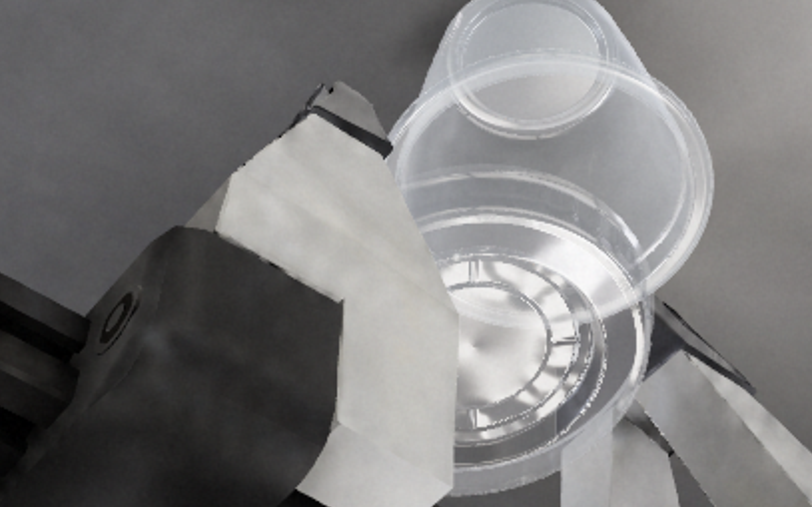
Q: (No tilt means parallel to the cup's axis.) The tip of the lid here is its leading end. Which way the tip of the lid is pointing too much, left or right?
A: It points too much to the left.
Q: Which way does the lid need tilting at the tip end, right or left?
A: Right
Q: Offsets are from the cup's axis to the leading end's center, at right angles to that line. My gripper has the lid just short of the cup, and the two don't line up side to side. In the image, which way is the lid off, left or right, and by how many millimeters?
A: Left, 10.4 mm
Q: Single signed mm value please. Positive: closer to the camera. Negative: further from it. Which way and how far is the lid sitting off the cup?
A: -11.1
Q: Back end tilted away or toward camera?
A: toward
